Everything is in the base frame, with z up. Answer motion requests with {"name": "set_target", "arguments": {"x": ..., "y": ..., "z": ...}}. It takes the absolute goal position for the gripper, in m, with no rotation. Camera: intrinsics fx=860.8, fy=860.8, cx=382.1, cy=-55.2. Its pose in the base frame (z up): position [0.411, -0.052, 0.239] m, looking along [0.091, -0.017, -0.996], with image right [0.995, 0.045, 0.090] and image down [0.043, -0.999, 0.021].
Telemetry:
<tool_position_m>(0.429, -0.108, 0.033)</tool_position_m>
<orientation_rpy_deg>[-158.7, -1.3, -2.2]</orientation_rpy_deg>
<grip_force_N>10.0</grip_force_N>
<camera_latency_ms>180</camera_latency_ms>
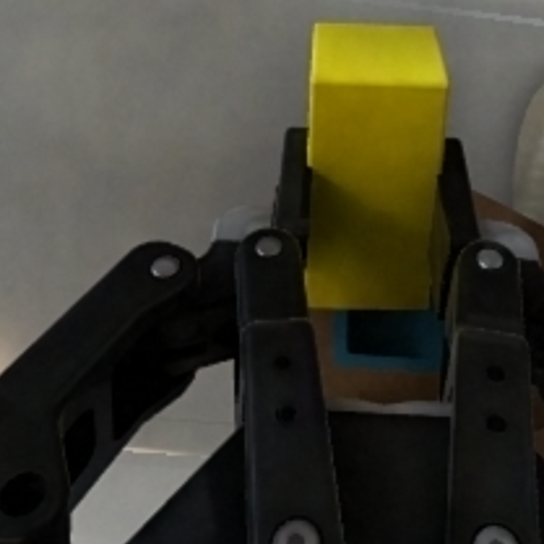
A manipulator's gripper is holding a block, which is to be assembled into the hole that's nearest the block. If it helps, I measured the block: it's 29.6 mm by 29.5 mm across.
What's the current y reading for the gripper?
-0.108
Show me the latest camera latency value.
180 ms
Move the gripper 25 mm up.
{"name": "set_target", "arguments": {"x": 0.429, "y": -0.108, "z": 0.058}}
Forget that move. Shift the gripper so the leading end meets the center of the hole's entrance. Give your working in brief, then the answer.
Now at (0.429, -0.108, 0.033)
Move by (0.014, -0.008, -0.003)
x: 0.429 + 0.014 = 0.443
y: -0.108 - 0.008 = -0.116
z: 0.033 - 0.003 = 0.030
Answer: {"name": "set_target", "arguments": {"x": 0.443, "y": -0.116, "z": 0.030}}
